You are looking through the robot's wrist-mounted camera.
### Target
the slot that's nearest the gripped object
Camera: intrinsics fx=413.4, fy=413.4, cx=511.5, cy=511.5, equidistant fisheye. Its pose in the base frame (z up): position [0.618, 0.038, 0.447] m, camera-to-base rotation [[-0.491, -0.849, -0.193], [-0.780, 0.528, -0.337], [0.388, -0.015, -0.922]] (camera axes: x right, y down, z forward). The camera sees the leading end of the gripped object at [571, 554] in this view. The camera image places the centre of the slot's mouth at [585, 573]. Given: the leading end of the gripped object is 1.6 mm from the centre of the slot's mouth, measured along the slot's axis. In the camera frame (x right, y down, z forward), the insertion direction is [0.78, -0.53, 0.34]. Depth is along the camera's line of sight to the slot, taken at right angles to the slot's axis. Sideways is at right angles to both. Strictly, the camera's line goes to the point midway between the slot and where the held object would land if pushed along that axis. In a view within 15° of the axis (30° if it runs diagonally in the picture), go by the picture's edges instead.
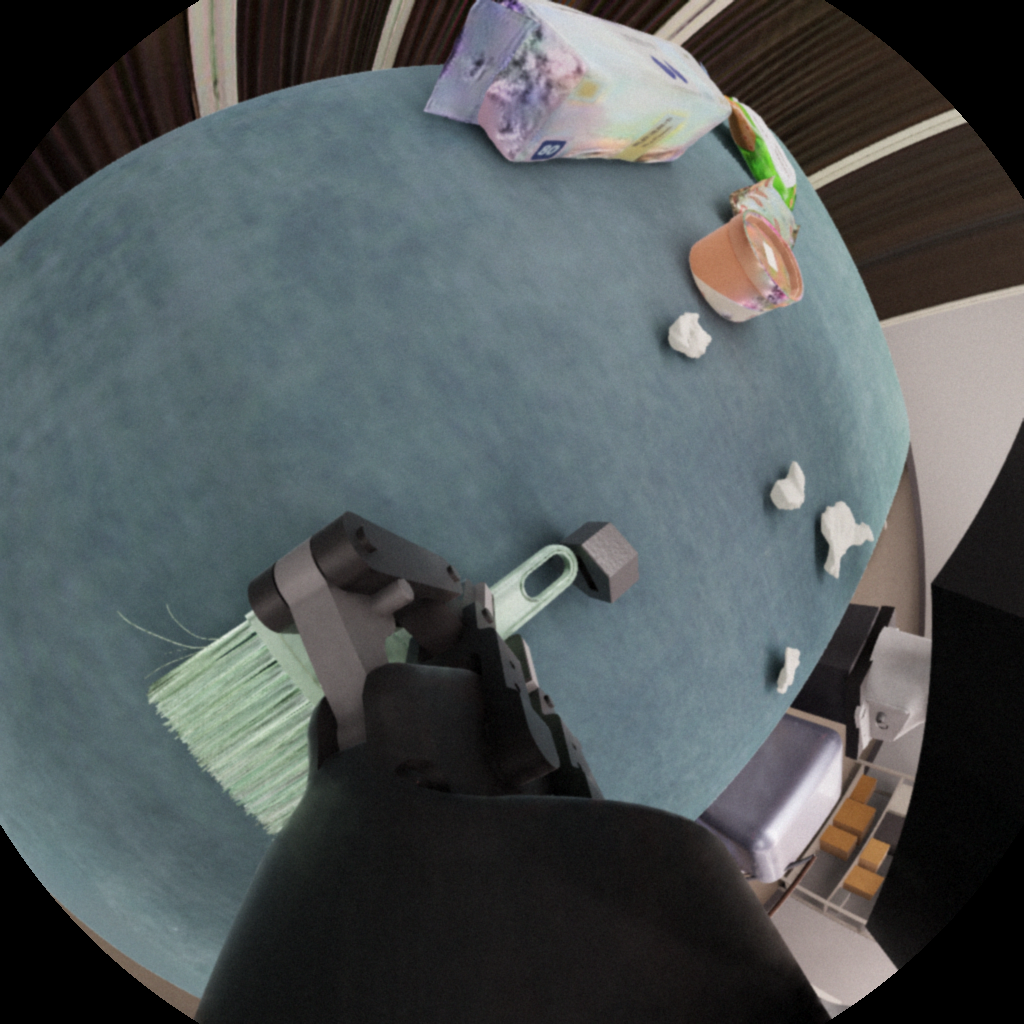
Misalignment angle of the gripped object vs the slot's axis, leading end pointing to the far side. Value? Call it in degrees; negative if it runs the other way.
1
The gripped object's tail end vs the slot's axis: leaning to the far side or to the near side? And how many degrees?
1° to the near side
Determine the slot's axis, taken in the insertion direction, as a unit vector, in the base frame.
[0.00, -1.00, 0.00]
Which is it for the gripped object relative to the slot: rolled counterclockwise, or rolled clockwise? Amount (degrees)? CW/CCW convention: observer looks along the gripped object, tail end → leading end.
2° counterclockwise
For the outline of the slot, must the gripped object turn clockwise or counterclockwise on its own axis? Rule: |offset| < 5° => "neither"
neither
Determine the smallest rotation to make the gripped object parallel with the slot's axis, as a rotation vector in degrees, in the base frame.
[-2, 0, -1]
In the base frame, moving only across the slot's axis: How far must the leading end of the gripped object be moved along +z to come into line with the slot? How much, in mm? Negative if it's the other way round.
-0.1
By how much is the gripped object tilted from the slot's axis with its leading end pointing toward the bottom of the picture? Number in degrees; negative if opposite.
-1
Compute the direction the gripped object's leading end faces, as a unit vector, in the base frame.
[0.01, -1.00, -0.03]
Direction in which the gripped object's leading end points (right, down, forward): [0.76, -0.54, 0.36]
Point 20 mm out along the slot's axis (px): [553, 598]
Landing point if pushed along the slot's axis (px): [574, 552]
